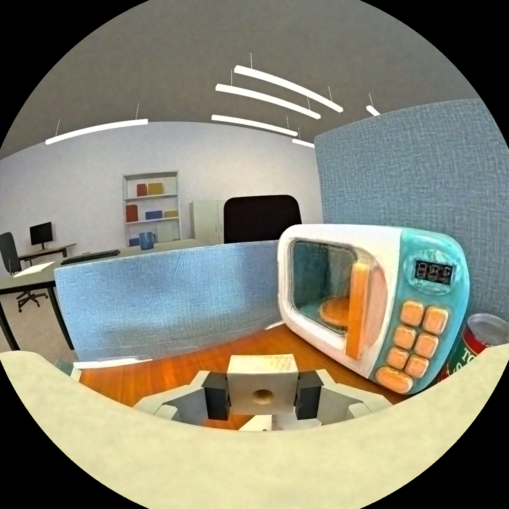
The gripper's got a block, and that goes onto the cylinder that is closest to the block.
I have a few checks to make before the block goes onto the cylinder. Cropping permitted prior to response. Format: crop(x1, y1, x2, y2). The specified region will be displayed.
crop(190, 289, 410, 509)
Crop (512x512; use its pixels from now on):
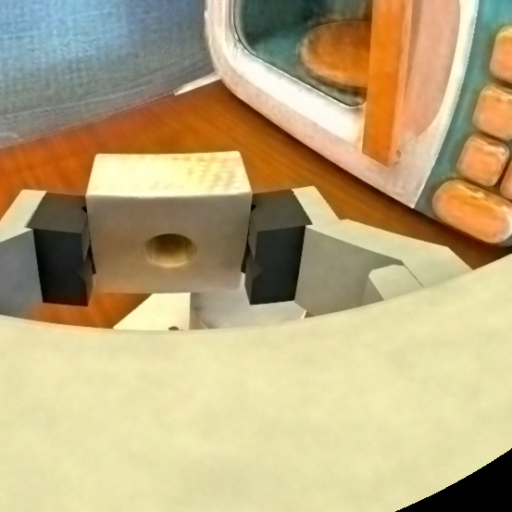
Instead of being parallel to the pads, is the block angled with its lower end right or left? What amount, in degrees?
0°
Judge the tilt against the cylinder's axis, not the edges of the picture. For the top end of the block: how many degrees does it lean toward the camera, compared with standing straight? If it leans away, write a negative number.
-8°
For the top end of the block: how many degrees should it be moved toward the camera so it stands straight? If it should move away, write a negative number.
+8°
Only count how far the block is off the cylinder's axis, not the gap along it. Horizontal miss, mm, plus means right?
-19.2 mm
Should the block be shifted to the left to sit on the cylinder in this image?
No
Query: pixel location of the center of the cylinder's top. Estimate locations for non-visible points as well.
(250, 293)
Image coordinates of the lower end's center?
(168, 270)
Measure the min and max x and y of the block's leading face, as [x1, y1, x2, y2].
[97, 246, 240, 292]
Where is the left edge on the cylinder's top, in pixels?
(189, 291)
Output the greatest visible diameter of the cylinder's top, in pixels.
120 px
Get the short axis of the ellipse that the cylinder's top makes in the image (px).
93 px
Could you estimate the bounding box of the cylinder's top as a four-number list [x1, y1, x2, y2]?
[190, 249, 310, 342]
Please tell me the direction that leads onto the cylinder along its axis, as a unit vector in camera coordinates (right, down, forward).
[0.05, 0.98, 0.20]
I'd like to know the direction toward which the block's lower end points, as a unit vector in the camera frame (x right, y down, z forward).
[0.02, 1.00, 0.06]
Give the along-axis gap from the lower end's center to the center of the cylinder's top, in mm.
13.8 mm
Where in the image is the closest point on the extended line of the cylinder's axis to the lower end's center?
(256, 264)
